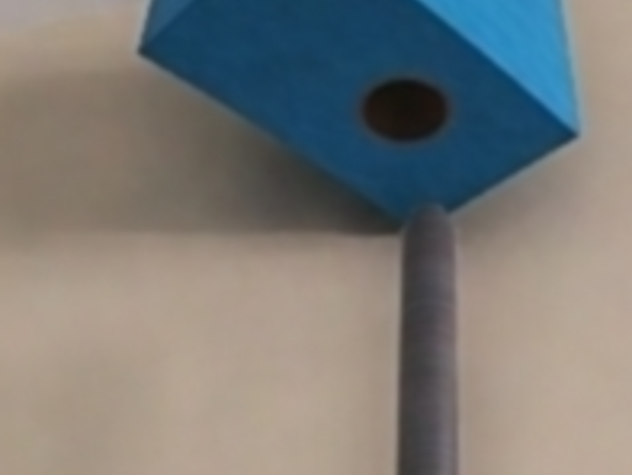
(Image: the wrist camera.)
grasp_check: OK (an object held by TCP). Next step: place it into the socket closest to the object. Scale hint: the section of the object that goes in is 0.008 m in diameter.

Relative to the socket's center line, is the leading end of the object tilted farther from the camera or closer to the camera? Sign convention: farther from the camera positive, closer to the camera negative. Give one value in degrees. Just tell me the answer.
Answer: 0.6
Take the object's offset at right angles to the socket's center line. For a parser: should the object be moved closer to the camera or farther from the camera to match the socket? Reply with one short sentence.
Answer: It should be moved farther from the camera.
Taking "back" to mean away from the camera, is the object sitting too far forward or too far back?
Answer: too far forward
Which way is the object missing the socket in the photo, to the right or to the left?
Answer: It's missing it to the right.
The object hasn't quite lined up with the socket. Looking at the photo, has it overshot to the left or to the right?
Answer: It has overshot to the right.
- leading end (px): (429, 213)
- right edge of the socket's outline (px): (447, 111)
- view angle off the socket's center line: 39.1 deg
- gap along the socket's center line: 27.2 mm
